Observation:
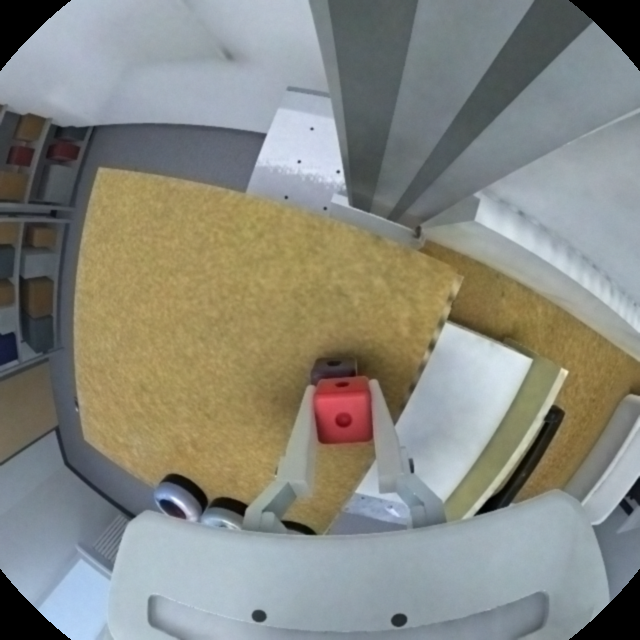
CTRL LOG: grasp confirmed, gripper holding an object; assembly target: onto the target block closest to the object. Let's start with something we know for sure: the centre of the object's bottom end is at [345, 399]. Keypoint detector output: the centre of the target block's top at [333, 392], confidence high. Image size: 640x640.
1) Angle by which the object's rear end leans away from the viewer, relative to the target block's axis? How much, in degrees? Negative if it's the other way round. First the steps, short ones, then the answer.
If it were straight, the object would be seen about 28° from end-on
It's seen about 21° from end-on
Its rear end leans 28 - 21 = 7° toward the viewer, so its leading end points away from the viewer
So: -7
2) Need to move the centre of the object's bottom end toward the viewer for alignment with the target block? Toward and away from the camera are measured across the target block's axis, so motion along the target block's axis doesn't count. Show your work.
Leading end at [345, 399], target block at [333, 392]
Gap along the axis ≈ 15.8 mm
Pushed straight on, it lands at [346, 389]
Its miss has a component of 4.5 px toward the viewer
Scale that way ≈ 1.2 px/mm
Offset = 4.5 / 1.2 = 3.8 mm
So: no
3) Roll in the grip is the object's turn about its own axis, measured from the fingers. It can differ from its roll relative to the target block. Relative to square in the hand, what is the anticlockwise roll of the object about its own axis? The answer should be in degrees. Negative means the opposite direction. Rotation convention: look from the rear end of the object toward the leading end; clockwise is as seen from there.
-1
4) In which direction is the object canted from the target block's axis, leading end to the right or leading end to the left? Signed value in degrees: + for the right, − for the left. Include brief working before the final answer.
Leading end at [345, 399]
30 mm back along its center line: [343, 418]
If it were straight, that would be at [342, 423]
The difference has a component of 0.0 px to the right
At about 1.71 px/mm, that's 0.0 / 1.71 = 0.0 mm
Its rear end leans asin(0.0 / 30) = 0° that way
So: 0
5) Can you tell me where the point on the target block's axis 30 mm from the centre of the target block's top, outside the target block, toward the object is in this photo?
[330, 413]
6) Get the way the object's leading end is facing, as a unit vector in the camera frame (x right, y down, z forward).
[0.11, -0.08, 0.99]
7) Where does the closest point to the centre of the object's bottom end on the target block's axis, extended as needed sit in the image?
[332, 402]
